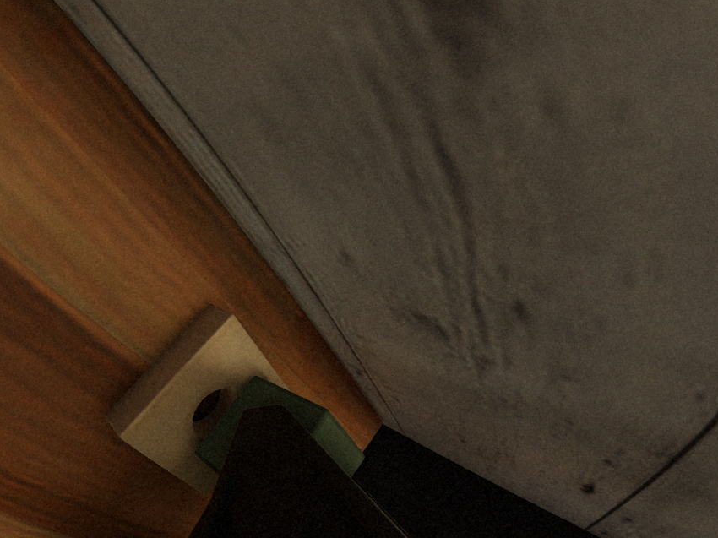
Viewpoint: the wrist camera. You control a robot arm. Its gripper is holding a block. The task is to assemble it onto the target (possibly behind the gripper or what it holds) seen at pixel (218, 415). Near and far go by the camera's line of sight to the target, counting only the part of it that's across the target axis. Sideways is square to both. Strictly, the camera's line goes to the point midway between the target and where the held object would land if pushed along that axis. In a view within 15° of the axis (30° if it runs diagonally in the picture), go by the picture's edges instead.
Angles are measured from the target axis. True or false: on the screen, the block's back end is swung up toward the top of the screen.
True
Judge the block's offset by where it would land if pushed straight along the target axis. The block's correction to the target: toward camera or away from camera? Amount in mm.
Toward camera, 14 mm.
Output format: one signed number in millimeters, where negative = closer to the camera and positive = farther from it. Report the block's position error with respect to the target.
14
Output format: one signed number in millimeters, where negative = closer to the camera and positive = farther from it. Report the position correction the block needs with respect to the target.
-14
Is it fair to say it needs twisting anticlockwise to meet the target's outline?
No
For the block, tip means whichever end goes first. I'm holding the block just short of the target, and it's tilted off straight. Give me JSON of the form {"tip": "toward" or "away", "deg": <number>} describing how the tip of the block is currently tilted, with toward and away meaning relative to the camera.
{"tip": "away", "deg": 4}
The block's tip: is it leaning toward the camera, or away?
away
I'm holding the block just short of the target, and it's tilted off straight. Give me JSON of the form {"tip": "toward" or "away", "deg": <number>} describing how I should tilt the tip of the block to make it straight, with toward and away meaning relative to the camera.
{"tip": "toward", "deg": 4}
